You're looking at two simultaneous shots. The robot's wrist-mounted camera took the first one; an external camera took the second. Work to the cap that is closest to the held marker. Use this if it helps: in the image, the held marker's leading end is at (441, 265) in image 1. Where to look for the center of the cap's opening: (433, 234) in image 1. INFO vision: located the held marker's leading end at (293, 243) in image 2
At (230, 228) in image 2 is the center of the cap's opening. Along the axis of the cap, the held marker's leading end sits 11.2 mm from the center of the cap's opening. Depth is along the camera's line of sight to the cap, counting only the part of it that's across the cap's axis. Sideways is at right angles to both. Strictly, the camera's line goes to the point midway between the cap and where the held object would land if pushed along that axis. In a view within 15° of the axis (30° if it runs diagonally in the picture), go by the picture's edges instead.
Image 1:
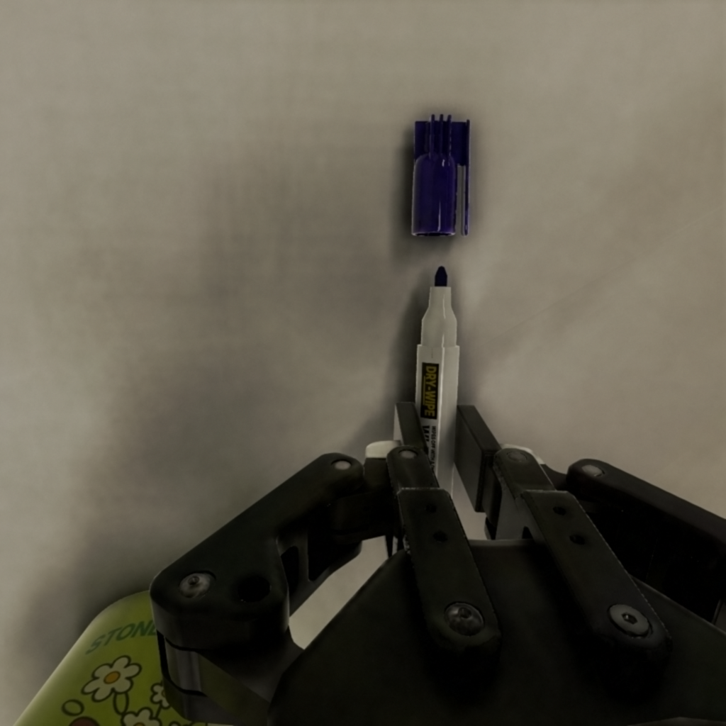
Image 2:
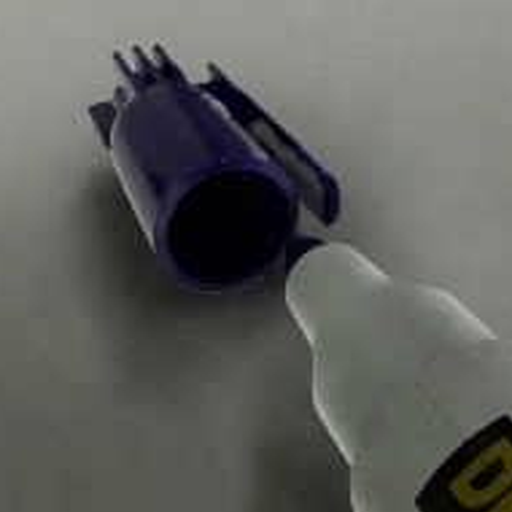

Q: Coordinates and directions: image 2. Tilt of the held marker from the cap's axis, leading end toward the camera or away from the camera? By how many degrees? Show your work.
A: Leading end at (293, 243)
30 mm back along its center line: (477, 463)
If it were straight, that would be at (482, 485)
The difference has a component of 19.1 px toward the camera
At about 9.77 px/mm, that's 19.1 / 9.77 = 2.0 mm
Its tail end leans asin(2.0 / 30) = 4° that way, so its leading end points away from the camera
Answer: 4° away
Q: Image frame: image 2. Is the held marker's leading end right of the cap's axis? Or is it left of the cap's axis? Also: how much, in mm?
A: 4.0 mm right
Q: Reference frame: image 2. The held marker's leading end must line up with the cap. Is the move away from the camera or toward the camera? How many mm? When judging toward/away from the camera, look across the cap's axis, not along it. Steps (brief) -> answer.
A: Image 2: leading end at (293, 243), cap at (230, 228)
Image 1: leading end at (441, 265), cap at (433, 234)
Let g be the gap along the axis, d the offset away from image 2's camera, and s the offset to the right in image 2
s ≈ 4.0 mm
In image 2 it looks 4.3 mm out along the axis: 0.56 g + 0.82 d - 0.03 s = 4.3
In image 1 it looks 10.9 mm out along the axis: 1.0 g + 0.09 d - 0.02 s = 10.9
Solving: g = 11.2 mm, d = -2.2 mm
Answer: 2.2 mm away
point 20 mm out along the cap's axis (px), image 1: (431, 290)
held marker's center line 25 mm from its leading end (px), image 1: (438, 336)
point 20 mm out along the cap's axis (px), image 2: (307, 342)
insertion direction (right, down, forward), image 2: [-0.41, -0.43, 0.80]
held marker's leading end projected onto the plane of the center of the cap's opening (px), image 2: (251, 189)
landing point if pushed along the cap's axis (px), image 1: (442, 233)
